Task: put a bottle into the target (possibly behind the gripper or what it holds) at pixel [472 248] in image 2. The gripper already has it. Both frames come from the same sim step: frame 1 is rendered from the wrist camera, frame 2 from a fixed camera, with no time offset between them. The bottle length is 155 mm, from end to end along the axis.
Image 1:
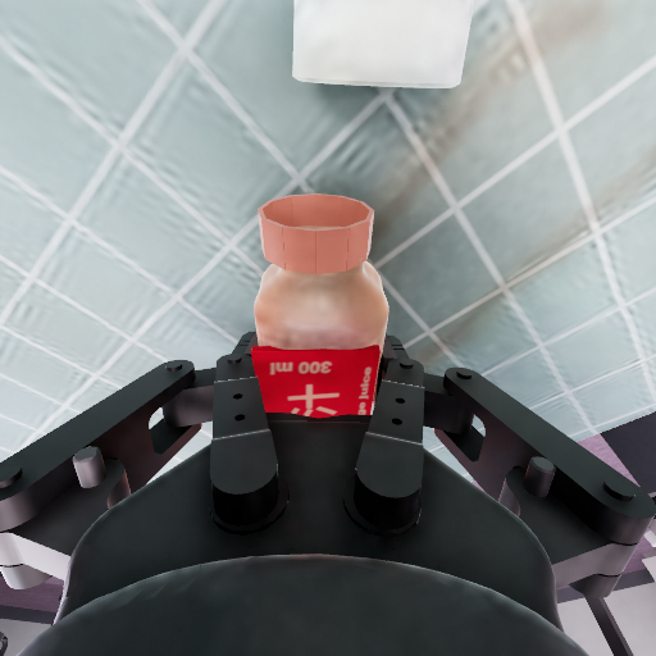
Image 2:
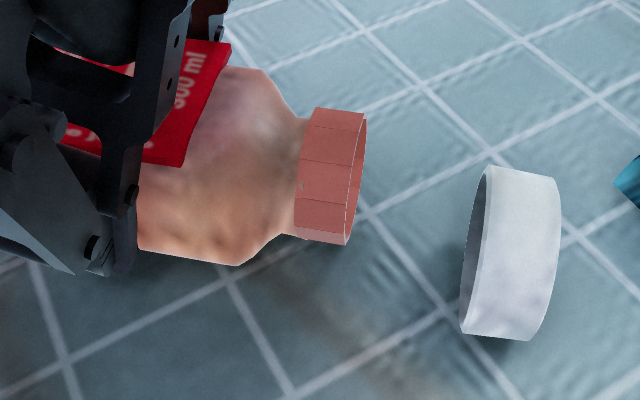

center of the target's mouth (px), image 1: [375, 82]
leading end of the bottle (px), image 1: [316, 209]
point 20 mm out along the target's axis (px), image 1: [367, 167]
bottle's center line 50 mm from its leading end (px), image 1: [315, 334]
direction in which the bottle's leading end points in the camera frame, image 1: [0.02, -0.79, -0.61]
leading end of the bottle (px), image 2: [356, 179]
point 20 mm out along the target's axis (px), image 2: [392, 235]
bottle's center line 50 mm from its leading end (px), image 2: [182, 152]
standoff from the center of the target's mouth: 32.0 mm
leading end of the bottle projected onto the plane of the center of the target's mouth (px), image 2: [477, 196]
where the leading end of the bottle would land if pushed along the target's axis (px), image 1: [316, 81]
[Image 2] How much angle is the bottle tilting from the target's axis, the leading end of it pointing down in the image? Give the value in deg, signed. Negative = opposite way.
0.2
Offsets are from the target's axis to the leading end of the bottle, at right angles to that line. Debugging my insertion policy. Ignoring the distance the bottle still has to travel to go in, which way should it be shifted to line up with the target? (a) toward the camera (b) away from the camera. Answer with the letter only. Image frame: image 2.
a
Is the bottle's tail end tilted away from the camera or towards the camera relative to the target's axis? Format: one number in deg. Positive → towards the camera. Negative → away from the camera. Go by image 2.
0.6
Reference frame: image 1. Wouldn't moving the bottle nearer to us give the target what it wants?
No
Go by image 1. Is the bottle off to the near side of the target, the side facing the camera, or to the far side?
near
